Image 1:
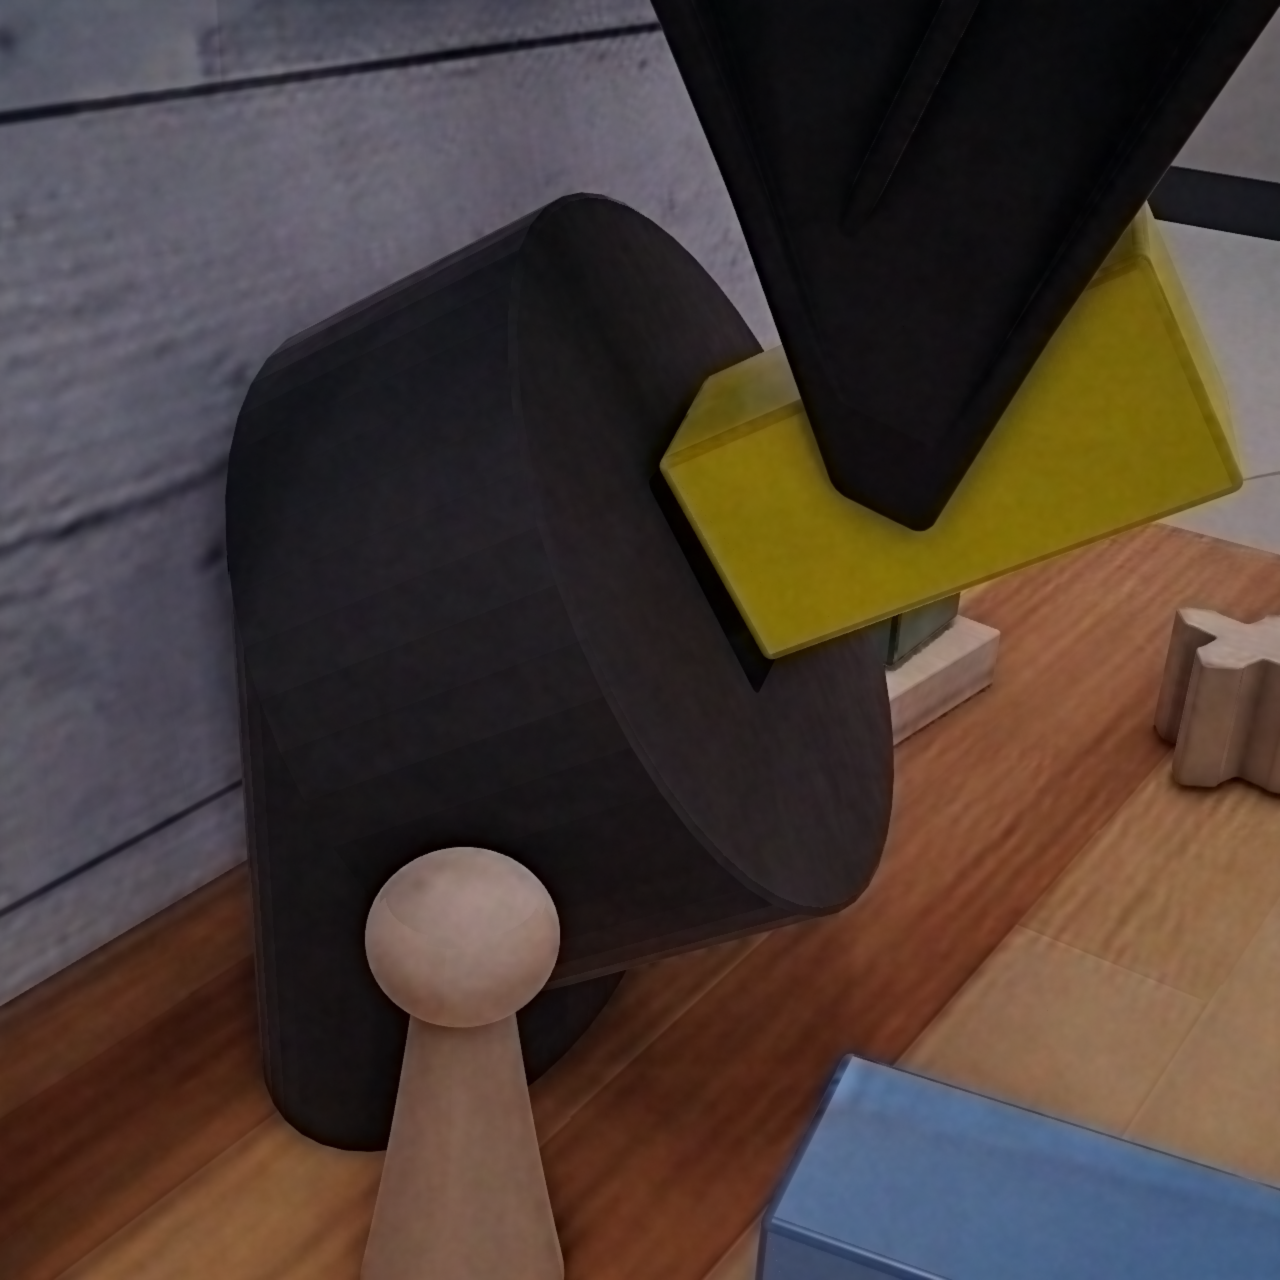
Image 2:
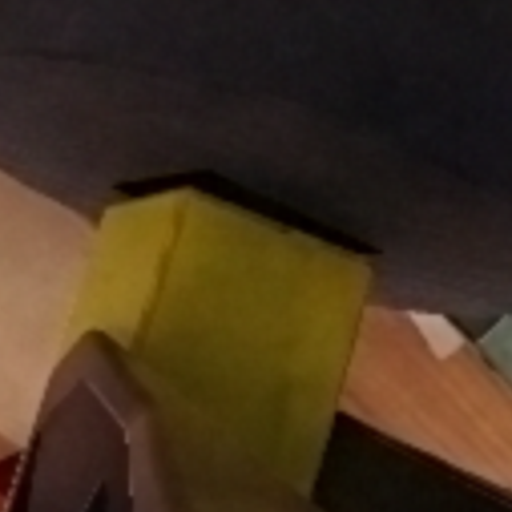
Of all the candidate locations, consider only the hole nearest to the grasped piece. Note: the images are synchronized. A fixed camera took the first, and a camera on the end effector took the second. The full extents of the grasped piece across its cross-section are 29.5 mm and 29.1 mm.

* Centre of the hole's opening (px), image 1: (732, 545)
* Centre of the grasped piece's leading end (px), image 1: (732, 516)
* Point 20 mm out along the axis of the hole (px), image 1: (870, 492)
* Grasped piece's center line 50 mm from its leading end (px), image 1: (1109, 364)
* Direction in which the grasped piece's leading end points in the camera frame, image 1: [-0.85, 0.32, 0.42]
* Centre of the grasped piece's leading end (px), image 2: (235, 230)
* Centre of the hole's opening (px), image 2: (241, 219)
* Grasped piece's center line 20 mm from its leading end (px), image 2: (192, 371)
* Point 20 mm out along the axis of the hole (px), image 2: (198, 351)
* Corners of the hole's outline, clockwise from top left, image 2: (108, 185), (208, 169), (388, 253), (265, 255)
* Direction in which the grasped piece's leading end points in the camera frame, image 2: [0.30, -0.89, 0.35]
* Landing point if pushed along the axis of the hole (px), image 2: (241, 210)
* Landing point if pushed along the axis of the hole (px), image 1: (712, 524)

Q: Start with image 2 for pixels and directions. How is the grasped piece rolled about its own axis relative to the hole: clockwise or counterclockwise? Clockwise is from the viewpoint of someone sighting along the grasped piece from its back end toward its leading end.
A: Counterclockwise

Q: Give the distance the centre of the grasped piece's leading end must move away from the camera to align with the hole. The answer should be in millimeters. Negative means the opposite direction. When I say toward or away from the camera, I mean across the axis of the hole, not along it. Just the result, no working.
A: 5.1

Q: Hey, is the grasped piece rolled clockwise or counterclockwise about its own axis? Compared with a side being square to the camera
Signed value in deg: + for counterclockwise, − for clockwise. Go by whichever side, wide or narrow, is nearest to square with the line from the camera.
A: -25
